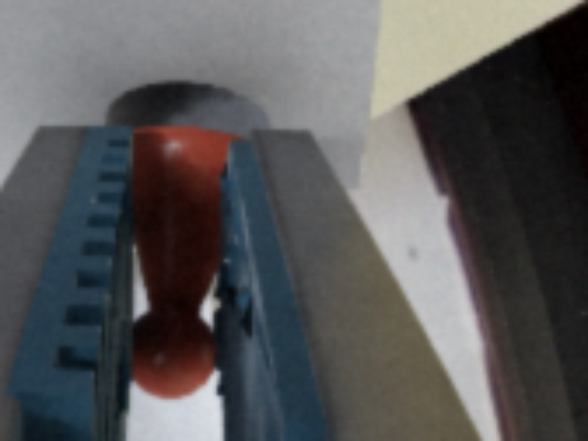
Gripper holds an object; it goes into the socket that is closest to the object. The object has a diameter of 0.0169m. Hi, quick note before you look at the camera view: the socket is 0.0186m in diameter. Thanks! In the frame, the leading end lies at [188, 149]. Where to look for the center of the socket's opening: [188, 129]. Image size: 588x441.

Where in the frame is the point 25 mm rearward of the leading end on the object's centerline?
[167, 386]
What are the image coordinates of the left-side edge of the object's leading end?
[109, 142]
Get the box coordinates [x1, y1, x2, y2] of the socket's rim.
[104, 81, 272, 169]
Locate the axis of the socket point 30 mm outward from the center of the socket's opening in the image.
[162, 398]
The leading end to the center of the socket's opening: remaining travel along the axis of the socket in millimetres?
3.7 mm
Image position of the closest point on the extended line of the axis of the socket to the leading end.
[185, 158]
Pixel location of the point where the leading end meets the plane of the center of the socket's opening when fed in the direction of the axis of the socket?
[191, 120]
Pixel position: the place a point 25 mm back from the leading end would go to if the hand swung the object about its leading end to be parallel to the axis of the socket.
[167, 380]
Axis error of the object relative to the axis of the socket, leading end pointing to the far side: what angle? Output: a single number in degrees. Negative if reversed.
-13.4
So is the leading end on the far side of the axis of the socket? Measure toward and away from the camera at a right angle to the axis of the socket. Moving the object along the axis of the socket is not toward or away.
No
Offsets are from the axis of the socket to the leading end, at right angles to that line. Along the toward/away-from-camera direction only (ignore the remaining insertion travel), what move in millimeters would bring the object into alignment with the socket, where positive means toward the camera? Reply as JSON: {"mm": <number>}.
{"mm": -2.0}
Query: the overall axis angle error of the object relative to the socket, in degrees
13.4 degrees
